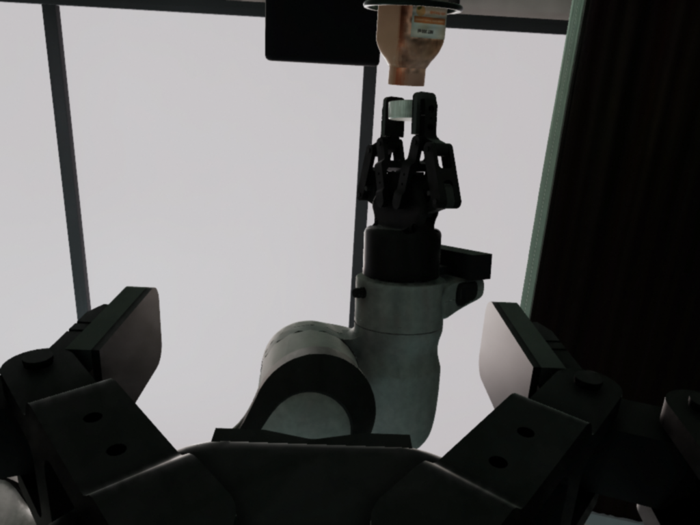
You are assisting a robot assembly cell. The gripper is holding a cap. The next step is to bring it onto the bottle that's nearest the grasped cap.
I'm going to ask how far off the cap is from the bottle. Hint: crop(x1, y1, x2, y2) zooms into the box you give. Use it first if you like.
crop(380, 50, 480, 150)
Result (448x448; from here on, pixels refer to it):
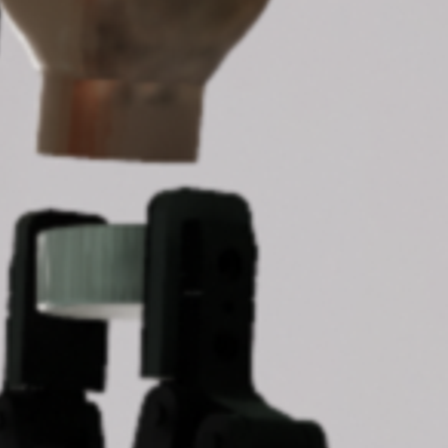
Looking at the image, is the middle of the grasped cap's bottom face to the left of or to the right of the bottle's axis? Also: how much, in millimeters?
Right, 5.6 mm
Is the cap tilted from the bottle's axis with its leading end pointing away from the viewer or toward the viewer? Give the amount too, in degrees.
Away, 10°
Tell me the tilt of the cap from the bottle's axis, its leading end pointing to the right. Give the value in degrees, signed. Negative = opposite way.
-3
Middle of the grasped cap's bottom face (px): [135, 235]
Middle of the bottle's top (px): [115, 158]
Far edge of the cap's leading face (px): [135, 247]
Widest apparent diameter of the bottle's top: 165 px
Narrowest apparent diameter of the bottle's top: 5 px
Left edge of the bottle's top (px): [32, 153]
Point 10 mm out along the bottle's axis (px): [111, 207]
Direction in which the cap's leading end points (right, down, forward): [0.02, -0.99, -0.16]
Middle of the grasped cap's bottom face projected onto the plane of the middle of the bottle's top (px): [142, 160]
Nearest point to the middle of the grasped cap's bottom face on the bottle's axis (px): [109, 232]
